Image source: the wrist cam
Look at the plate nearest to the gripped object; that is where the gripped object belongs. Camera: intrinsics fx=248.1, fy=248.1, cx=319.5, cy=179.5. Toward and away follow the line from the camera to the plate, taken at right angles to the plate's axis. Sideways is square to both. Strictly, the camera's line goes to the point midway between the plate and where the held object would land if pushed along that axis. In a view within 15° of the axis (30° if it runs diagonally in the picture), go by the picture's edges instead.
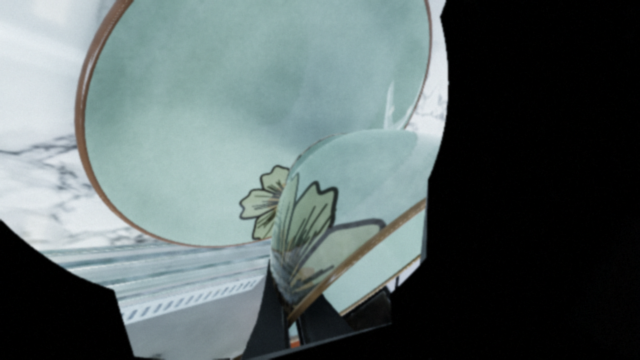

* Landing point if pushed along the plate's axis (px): (308,148)
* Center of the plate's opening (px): (303,147)
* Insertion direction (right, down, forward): [-0.52, -0.69, 0.51]
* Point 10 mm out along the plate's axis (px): (311,157)
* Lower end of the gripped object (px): (323,168)
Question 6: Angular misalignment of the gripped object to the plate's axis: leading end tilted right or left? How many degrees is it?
1 degree left
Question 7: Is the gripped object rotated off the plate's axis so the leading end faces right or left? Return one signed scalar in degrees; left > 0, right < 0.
+1
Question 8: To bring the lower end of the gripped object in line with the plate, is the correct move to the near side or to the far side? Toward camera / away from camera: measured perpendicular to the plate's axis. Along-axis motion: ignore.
Near side
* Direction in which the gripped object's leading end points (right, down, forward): [-0.53, -0.68, 0.51]
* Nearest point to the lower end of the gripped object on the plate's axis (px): (318,166)
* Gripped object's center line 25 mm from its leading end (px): (348,198)
